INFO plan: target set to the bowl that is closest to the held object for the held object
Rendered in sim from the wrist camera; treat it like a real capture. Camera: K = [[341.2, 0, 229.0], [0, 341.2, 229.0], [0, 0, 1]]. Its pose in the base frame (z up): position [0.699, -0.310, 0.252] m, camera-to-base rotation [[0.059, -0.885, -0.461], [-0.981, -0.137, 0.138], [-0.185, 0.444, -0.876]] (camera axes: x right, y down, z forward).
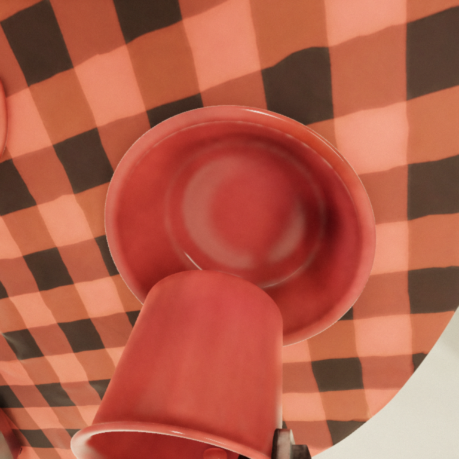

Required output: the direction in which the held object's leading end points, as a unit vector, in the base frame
[0.22, 0.06, -0.97]
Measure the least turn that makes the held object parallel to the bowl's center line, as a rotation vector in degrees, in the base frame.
[-3, 13, 0]
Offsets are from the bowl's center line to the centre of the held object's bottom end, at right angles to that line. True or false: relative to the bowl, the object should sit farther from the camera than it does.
False
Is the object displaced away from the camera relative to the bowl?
Yes
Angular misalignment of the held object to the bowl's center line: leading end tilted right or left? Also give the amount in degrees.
6° left
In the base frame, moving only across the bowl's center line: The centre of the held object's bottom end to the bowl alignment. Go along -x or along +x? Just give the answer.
+x
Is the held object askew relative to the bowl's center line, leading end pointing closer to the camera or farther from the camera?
closer
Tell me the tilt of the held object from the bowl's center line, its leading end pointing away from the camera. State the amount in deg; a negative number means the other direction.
-12
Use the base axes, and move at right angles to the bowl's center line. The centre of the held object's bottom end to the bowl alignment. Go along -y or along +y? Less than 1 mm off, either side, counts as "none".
-y
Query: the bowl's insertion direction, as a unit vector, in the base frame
[0.00, 0.00, -1.00]
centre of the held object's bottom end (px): (213, 314)
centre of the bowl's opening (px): (230, 249)
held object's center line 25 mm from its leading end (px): (205, 352)
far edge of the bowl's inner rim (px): (200, 336)
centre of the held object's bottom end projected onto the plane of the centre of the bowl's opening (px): (221, 291)
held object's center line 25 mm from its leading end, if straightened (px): (203, 345)
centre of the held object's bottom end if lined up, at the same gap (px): (223, 269)
